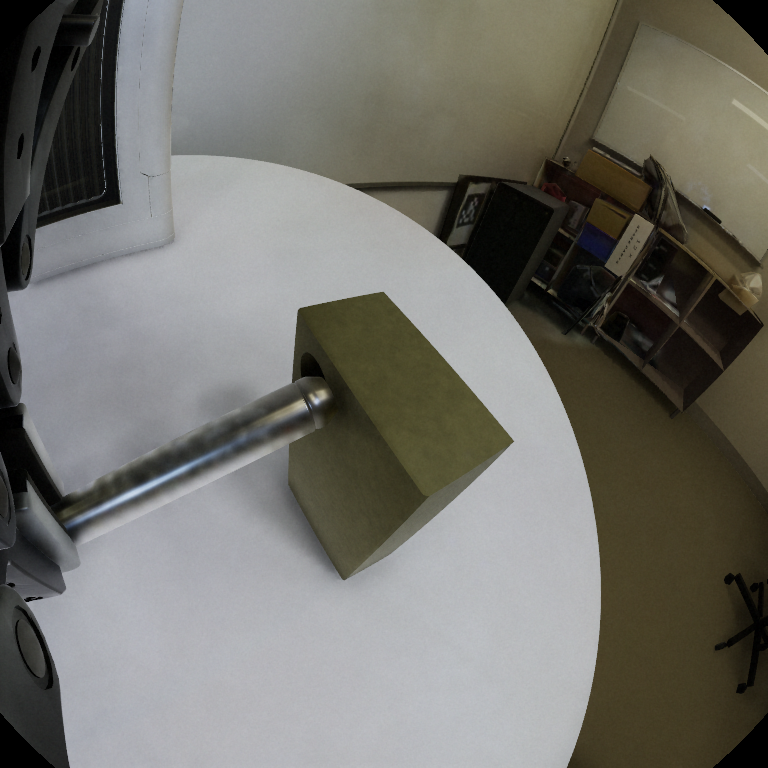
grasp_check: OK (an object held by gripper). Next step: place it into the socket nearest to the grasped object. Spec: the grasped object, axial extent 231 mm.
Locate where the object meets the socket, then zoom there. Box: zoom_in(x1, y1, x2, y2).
zoom_in(120, 260, 430, 570)
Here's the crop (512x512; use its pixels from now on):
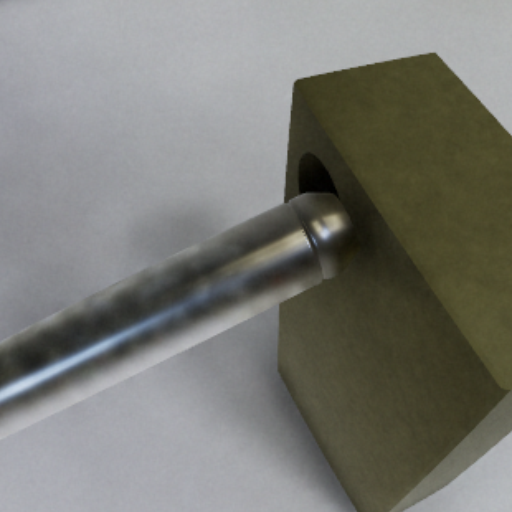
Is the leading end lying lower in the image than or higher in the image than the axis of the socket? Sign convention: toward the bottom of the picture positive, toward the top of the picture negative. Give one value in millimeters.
3
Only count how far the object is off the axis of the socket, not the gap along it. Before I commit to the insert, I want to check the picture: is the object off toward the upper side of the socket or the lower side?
It's off toward the lower side in the picture.
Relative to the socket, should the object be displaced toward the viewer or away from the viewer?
Away from the viewer
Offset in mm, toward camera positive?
10 mm
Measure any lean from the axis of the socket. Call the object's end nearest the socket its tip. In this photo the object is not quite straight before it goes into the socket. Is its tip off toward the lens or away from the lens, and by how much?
Toward the lens, 8.0°
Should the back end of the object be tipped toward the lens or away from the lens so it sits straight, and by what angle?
Toward the lens, 8.0°
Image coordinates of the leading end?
(351, 220)
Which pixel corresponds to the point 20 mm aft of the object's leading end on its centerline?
(204, 285)
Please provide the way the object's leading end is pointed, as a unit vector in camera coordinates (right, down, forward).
[0.84, -0.38, 0.38]
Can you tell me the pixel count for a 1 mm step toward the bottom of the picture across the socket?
7.1
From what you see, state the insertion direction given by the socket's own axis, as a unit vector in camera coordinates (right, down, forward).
[0.81, -0.29, 0.51]
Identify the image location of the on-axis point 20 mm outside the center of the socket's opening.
(186, 250)
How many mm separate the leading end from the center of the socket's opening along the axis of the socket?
0 mm
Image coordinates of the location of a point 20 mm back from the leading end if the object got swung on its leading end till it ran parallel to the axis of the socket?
(200, 272)
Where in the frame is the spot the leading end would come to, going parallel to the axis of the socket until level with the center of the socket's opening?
(354, 219)
